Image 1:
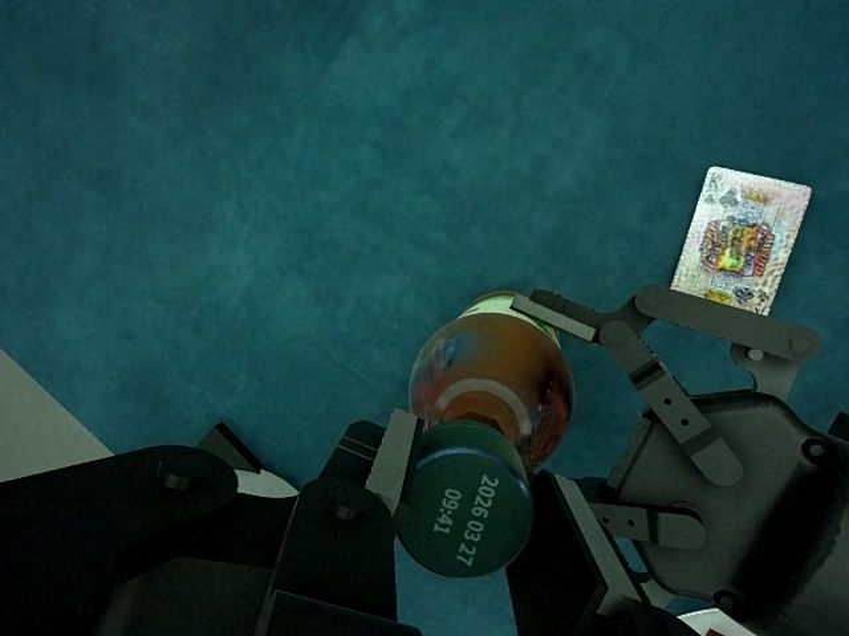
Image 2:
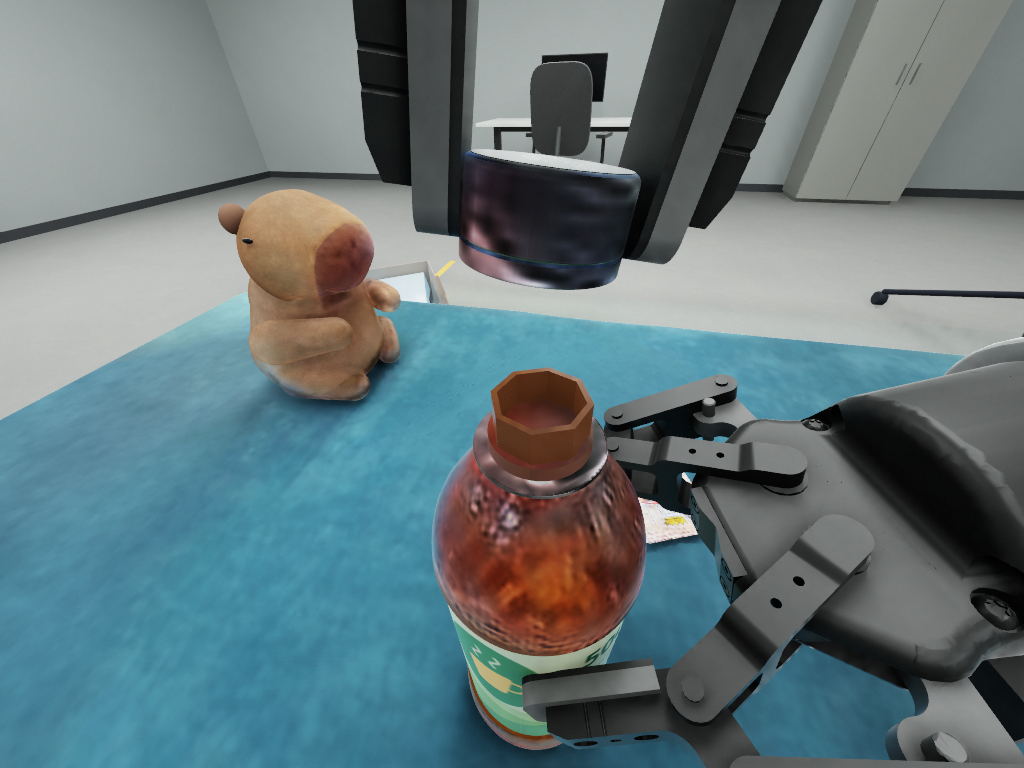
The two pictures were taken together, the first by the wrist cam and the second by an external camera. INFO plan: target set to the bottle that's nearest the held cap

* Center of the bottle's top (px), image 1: (473, 445)
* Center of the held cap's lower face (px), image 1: (461, 479)
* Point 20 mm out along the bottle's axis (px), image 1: (465, 475)
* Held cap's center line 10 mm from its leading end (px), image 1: (461, 501)
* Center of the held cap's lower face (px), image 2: (538, 260)
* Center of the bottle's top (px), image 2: (540, 396)
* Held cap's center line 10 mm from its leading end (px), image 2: (547, 200)
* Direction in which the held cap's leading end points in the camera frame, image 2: [-0.11, 0.81, 0.57]
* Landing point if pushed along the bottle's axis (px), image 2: (534, 387)
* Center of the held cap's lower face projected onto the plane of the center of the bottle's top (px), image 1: (474, 433)
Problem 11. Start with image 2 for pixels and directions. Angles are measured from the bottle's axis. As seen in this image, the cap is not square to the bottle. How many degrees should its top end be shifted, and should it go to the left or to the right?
6.9 degrees, to the left
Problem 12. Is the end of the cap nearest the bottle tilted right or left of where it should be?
left
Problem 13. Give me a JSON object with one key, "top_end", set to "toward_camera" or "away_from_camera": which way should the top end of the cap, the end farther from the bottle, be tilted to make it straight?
{"top_end": "toward_camera"}
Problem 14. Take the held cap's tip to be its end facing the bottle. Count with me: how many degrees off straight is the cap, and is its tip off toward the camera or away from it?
3.9 degrees, toward the camera.
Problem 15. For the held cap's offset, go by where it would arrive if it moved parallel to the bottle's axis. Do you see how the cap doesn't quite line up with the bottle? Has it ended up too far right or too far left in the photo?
It's ended up too far left.
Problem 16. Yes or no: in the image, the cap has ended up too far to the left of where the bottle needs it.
Yes
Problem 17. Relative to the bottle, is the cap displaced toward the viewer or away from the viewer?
Away from the viewer
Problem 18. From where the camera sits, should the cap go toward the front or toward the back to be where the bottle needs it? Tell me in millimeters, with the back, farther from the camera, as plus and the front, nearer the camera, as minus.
-3 mm
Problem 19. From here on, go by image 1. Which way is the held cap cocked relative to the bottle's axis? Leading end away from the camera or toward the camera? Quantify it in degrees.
2.2° away
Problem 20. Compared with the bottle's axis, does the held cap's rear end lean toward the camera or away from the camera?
Toward
